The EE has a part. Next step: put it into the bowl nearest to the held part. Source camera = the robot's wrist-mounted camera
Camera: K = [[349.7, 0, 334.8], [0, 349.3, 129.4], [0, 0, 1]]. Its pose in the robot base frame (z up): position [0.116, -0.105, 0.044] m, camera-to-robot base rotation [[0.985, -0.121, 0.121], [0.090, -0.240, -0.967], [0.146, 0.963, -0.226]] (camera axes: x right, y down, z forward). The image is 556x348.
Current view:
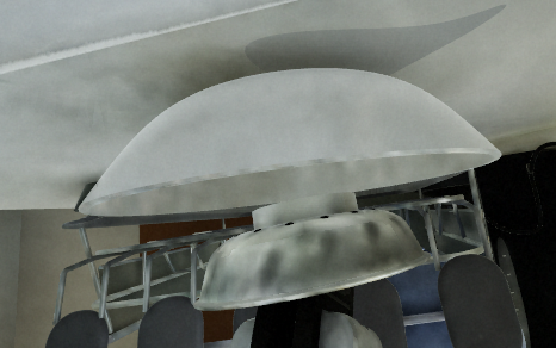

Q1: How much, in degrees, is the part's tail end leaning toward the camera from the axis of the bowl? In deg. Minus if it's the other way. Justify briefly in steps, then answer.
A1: If it were straight, the part would be seen about 88° from end-on
It's seen about 84° from end-on
Its tail end leans 88 - 84 = 4° toward the camera, so its leading end points away from the camera
=> 4
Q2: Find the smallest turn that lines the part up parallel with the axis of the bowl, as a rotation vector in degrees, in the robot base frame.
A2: [4, -2, 0]
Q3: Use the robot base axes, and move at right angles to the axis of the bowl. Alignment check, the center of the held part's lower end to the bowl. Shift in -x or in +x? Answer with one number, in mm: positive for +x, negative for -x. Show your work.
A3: Move right ≈ 0.2 mm, along [1.00, 0.01, 0.00]
Move away from the camera ≈ 0.9 mm, along [0.01, -1.00, 0.00]
x: 0.2 × 1.0 + 0.9 × 0.01 = 0.2 mm
=> 0.2
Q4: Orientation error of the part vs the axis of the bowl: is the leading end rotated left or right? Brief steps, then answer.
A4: Leading end at (304, 203)
20 mm back along its center line: (313, 259)
If it were straight, that would be at (311, 259)
The difference has a component of 2.0 px right
At about 2.83 px/mm, that's 2.0 / 2.83 = 0.7 mm
Its tail end leans asin(0.7 / 20) = 2° that way, so its leading end points left
=> Left
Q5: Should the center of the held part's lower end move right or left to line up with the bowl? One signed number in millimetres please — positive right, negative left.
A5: 0.2
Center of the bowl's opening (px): (303, 189)
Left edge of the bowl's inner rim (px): (118, 215)
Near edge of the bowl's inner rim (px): (300, 163)
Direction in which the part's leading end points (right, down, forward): [-0.19, -0.94, 0.28]
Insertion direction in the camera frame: [-0.15, -0.96, 0.23]
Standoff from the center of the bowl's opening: 5.3 mm
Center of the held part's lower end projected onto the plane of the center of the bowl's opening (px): (302, 189)
